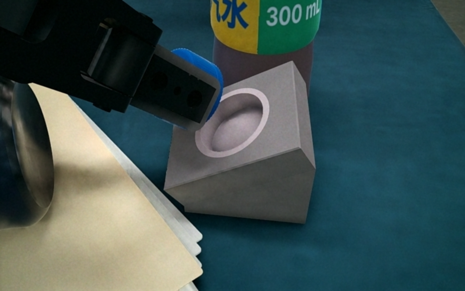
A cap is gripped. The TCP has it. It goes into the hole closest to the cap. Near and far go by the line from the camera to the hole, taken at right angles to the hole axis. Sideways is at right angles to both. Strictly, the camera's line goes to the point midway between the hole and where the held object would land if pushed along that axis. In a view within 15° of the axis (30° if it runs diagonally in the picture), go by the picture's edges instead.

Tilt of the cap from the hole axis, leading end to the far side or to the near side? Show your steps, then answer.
Leading end at (197, 96)
10 mm back along its center line: (180, 87)
If it were straight, that would be at (184, 81)
The difference has a component of 1.4 px to the near side
At about 1.28 px/mm, that's 1.4 / 1.28 = 1.1 mm
Its rear end leans asin(1.1 / 10) = 6° that way, so its leading end points to the far side
Answer: Far side
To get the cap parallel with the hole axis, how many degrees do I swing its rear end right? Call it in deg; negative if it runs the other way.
+18
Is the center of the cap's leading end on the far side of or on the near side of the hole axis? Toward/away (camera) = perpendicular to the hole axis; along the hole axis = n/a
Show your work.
Leading end at (197, 96), hole at (230, 121)
Gap along the axis ≈ 15.0 mm
Pushed straight in, it lands at (215, 116)
Its miss has a component of 13.6 px to the far side
Scale that way ≈ 1.39 px/mm
Offset = 13.6 / 1.39 = 9.8 mm
Answer: Far side
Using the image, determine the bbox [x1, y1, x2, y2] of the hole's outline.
[200, 93, 263, 151]
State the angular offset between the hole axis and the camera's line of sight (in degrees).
50
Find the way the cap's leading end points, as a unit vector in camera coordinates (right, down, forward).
[0.65, 0.26, 0.71]
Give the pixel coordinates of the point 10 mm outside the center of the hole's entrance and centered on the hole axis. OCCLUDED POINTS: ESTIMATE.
(219, 107)
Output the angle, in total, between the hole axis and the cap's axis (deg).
19
